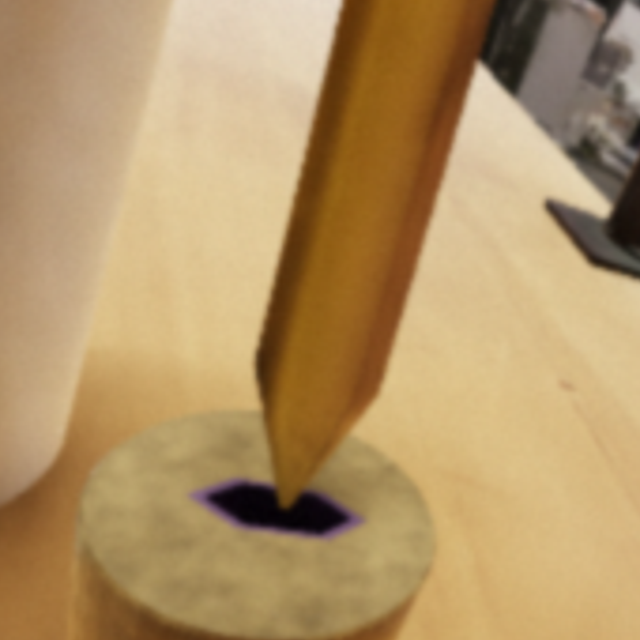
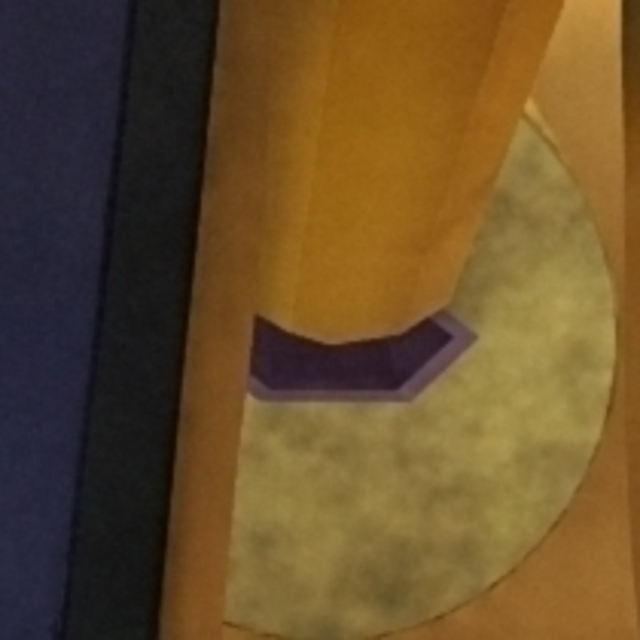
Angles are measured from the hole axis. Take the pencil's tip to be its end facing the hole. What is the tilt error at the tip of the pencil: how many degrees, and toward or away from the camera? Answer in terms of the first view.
18° toward the camera
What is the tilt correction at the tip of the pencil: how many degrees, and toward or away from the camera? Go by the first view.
18° away from the camera
